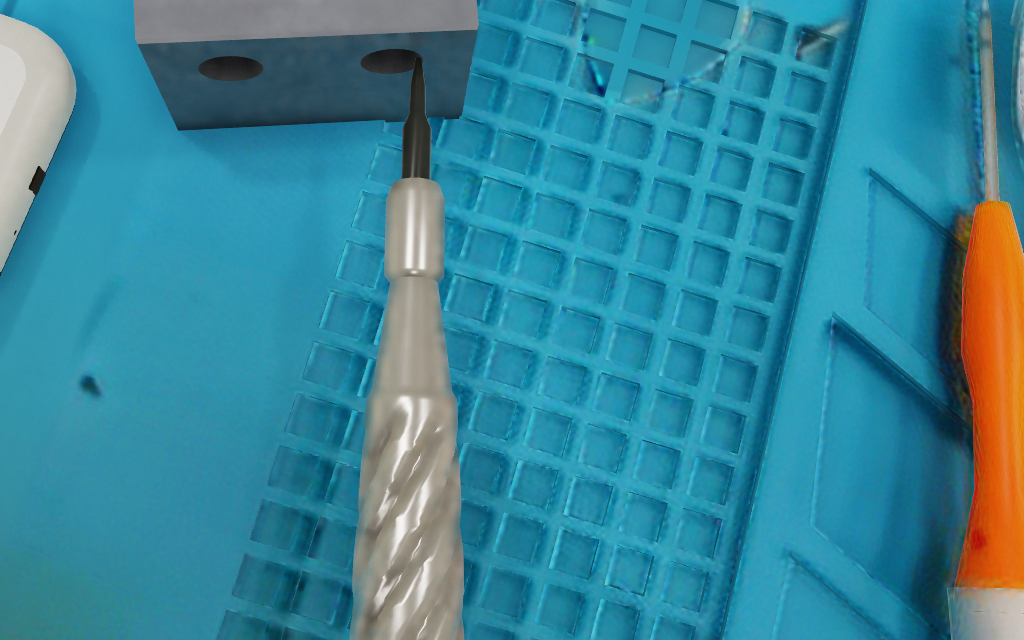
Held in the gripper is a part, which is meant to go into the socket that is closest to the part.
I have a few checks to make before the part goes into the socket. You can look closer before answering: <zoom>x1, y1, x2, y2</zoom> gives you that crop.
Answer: <zoom>310, 40, 590, 320</zoom>
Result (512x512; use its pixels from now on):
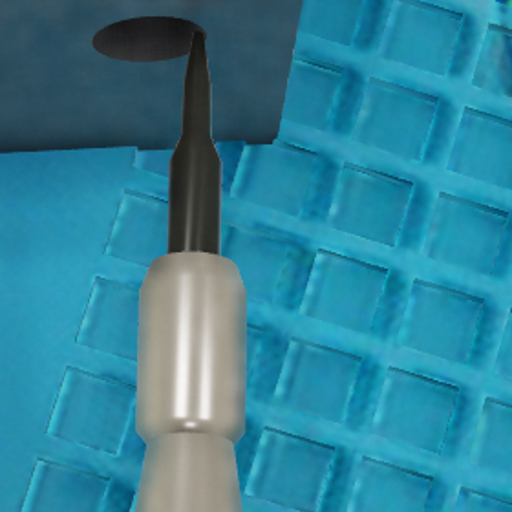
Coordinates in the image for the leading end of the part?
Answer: [198, 33]
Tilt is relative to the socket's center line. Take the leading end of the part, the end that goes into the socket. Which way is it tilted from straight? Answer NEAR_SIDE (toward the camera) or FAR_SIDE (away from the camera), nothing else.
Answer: FAR_SIDE
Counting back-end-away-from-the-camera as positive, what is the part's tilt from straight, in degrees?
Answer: -3 degrees
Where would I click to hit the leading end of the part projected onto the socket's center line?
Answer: [150, 53]
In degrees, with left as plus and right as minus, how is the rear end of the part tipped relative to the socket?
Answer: +5°
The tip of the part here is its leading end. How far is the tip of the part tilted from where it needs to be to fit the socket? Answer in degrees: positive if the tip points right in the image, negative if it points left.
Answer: +5°
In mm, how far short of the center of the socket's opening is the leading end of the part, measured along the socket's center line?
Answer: 1 mm
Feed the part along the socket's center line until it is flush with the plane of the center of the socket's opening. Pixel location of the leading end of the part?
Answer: [196, 19]
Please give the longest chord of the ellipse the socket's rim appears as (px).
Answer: 115 px
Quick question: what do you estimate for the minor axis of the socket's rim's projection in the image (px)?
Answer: 45 px
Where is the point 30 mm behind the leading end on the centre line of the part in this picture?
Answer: [190, 430]
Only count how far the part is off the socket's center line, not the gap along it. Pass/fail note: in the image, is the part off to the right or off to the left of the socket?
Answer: Off to the right
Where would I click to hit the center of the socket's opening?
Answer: [149, 39]
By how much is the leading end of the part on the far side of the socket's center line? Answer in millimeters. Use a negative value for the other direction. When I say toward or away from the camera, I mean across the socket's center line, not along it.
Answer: -3
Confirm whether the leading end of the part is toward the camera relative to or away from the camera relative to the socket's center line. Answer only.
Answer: Toward
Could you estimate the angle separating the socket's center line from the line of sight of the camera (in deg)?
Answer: 67 degrees
